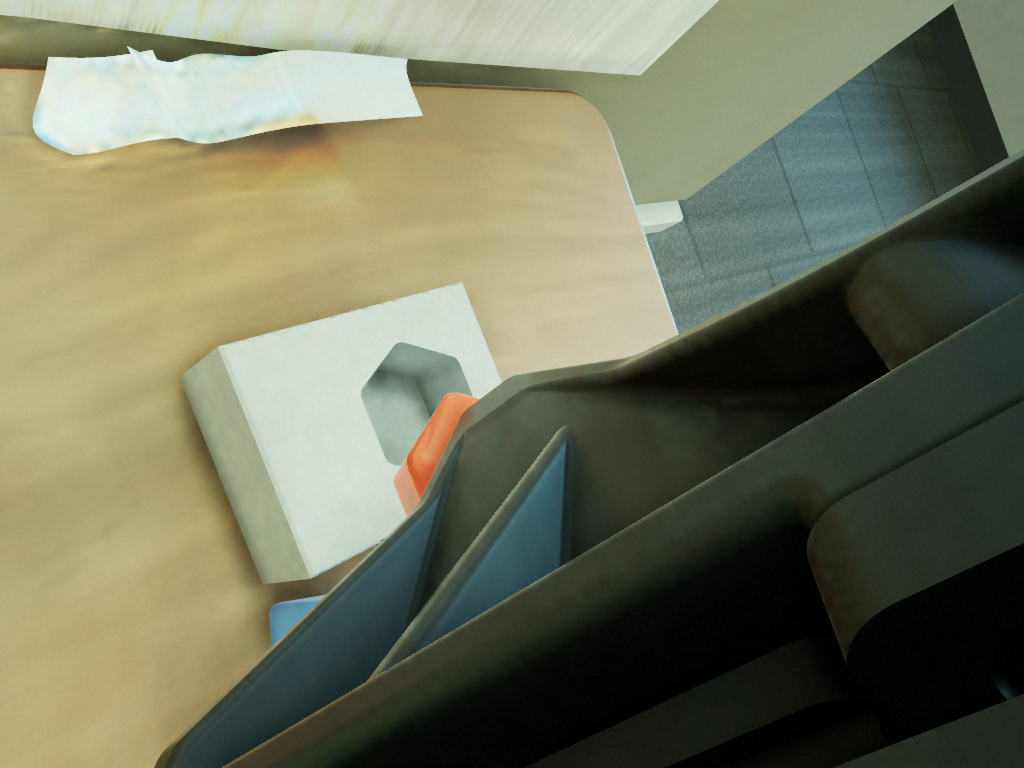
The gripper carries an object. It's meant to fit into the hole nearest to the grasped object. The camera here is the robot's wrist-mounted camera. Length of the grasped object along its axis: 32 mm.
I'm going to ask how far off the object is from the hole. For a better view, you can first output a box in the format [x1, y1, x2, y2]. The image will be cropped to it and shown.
[10, 158, 620, 768]
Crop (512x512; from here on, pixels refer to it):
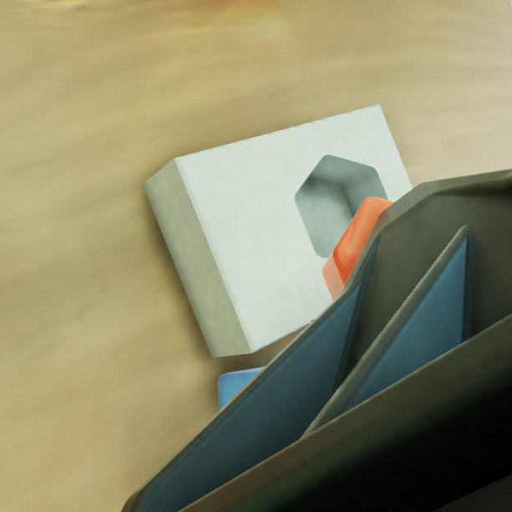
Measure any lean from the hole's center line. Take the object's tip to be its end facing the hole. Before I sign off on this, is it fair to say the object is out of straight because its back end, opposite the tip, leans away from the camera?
Yes
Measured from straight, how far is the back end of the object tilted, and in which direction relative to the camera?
4.1°, away from the camera
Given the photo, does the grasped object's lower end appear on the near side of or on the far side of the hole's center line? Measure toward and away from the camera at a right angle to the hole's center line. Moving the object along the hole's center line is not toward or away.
Near side
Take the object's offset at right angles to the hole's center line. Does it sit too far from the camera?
No.
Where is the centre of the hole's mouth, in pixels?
[347, 209]
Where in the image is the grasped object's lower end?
[350, 276]
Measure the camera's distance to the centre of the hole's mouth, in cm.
17.4 cm
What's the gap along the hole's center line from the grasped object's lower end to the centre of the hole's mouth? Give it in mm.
24.9 mm
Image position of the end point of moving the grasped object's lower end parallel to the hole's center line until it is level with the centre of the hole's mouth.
[295, 290]
